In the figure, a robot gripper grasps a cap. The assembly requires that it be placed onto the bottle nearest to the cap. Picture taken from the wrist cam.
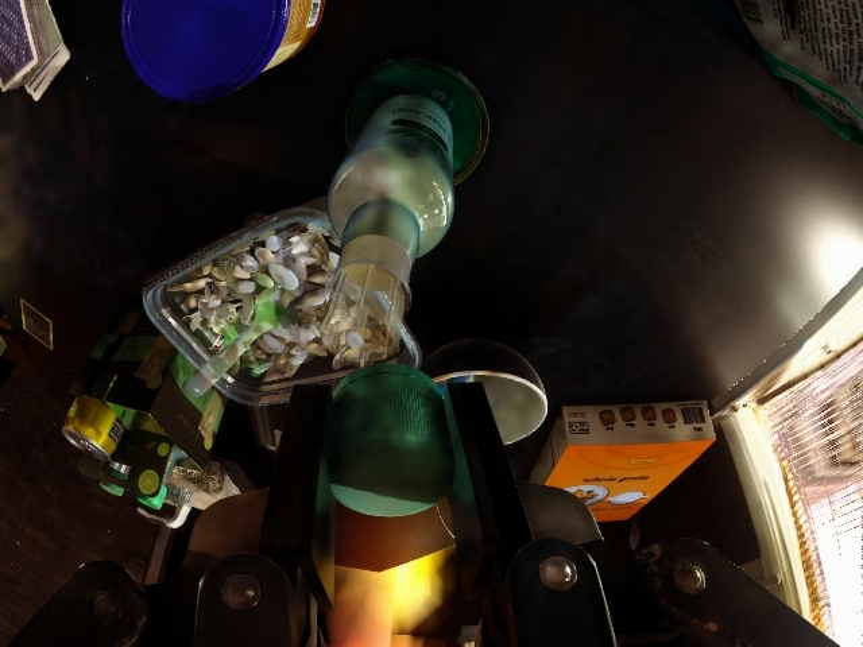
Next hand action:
Tilt the cap's tail end 5.3° left and 16.4° to the far side, pivoting on its leading end. Shift the cap 9.6 mm left. Then push it straight on.
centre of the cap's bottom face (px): (387, 407)
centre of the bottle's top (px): (358, 337)
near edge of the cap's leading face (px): (395, 362)
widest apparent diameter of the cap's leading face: 112 px
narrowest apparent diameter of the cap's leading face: 83 px
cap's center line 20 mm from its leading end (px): (390, 479)
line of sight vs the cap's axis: 42.4°
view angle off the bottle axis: 48.8°
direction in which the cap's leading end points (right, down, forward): [-0.11, -0.51, 0.86]
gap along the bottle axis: 19.0 mm
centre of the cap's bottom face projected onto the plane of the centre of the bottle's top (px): (395, 344)
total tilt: 17.2°
